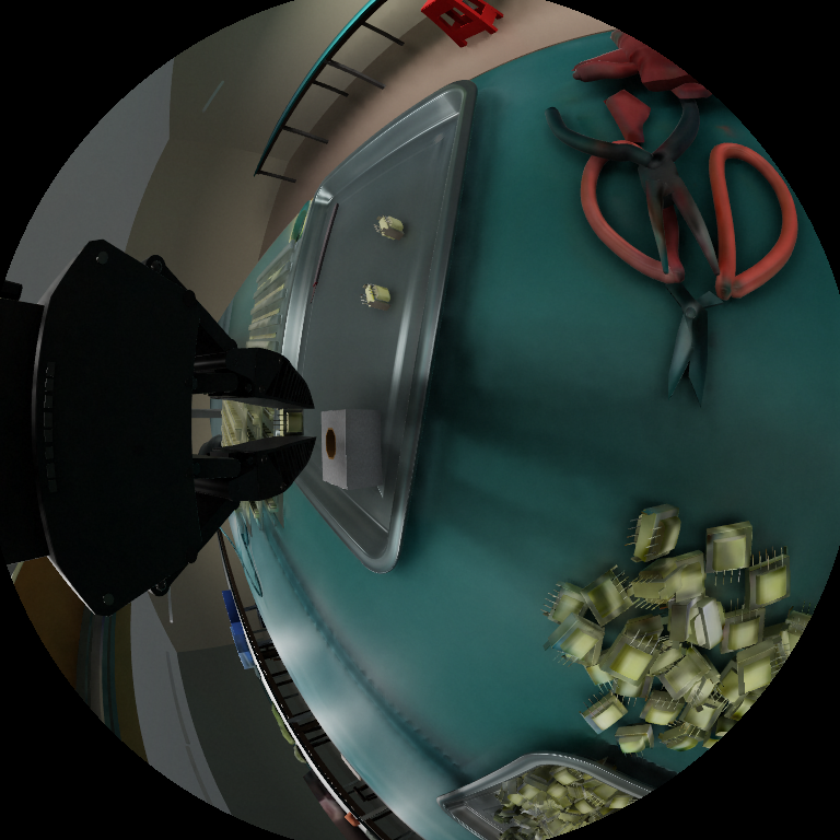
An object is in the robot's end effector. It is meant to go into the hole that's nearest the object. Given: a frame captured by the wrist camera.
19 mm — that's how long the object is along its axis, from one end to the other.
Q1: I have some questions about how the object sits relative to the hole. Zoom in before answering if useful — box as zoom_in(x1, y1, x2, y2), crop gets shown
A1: zoom_in(230, 350, 360, 480)
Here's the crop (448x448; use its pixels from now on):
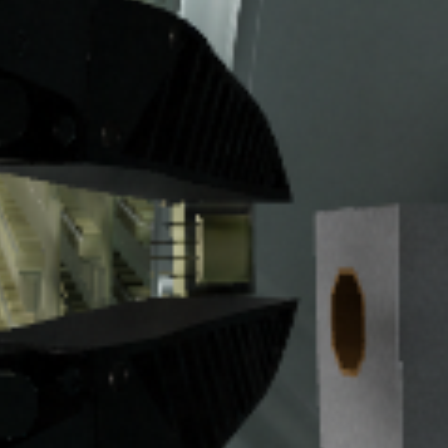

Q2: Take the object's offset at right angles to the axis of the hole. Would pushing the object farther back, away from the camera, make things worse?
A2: No

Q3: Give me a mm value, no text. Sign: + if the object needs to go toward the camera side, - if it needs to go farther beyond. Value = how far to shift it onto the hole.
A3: -4.9

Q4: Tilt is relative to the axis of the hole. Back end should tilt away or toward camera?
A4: away

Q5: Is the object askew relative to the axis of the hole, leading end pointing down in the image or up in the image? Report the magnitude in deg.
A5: 1° up
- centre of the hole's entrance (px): (347, 322)
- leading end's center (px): (248, 249)
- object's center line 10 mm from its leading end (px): (200, 249)
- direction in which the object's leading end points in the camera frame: [0.68, -0.01, 0.73]
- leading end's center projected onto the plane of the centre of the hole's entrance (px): (355, 248)
